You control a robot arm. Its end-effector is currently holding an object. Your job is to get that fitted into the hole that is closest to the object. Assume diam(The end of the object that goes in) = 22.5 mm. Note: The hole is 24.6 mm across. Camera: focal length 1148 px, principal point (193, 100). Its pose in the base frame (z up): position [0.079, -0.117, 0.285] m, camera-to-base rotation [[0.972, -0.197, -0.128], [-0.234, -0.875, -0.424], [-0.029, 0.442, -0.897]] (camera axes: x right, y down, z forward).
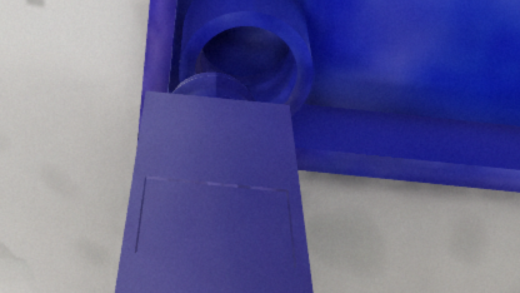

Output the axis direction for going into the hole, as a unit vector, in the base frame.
[0.00, 0.00, -1.00]

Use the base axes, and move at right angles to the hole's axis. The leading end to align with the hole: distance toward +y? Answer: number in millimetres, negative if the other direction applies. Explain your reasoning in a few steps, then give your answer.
Move to the right ≈ 8.1 mm, along [0.97, -0.22, 0.00]
Move further from the camera ≈ -2.1 mm, along [-0.22, -0.97, 0.00]
y: 8.1 × -0.22 + -2.1 × -0.97 = 0.3 mm
=> +0.3

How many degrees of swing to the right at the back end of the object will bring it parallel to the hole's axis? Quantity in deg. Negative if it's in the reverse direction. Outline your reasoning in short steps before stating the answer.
Leading end at (211, 111)
50 mm back along its center line: (209, 220)
If it were straight, that would be at (208, 229)
The difference has a component of 1.4 px to the right
At about 5.21 px/mm, that's 1.4 / 5.21 = 0.3 mm
Its back end leans asin(0.3 / 50) = 0° that way
=> 0

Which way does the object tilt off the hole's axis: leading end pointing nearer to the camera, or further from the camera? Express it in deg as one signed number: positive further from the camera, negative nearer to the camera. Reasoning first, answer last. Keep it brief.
If it were straight, the object would be seen about 27° from end-on
It's seen about 25° from end-on
Its back end leans 27 - 25 = 2° nearer to the camera, so its leading end points further from the camera
=> +2

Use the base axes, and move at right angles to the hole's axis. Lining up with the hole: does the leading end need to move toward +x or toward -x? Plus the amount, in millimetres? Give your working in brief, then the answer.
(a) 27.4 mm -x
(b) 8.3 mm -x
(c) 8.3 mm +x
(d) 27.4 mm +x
Move to the right ≈ 8.1 mm, along [0.97, -0.22, 0.00]
Move further from the camera ≈ -2.1 mm, along [-0.22, -0.97, 0.00]
x: 8.1 × 0.97 + -2.1 × -0.22 = 8.3 mm
=> c

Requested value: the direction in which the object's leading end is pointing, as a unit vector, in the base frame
[-0.01, -0.04, -1.00]

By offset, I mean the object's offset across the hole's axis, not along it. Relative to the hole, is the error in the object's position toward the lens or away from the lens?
Away from the lens

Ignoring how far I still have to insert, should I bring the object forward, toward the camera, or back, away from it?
I should bring it forward.

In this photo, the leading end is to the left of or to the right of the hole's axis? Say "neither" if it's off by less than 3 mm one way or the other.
Left

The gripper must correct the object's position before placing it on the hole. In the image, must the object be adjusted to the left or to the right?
To the right
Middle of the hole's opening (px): (245, 73)
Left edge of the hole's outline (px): (194, 73)
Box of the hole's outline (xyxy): [194, 26, 297, 119]
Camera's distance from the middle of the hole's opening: 27.9 cm
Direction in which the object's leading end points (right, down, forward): [0.02, -0.41, 0.91]
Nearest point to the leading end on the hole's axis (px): (246, 103)
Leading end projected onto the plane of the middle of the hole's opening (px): (212, 81)
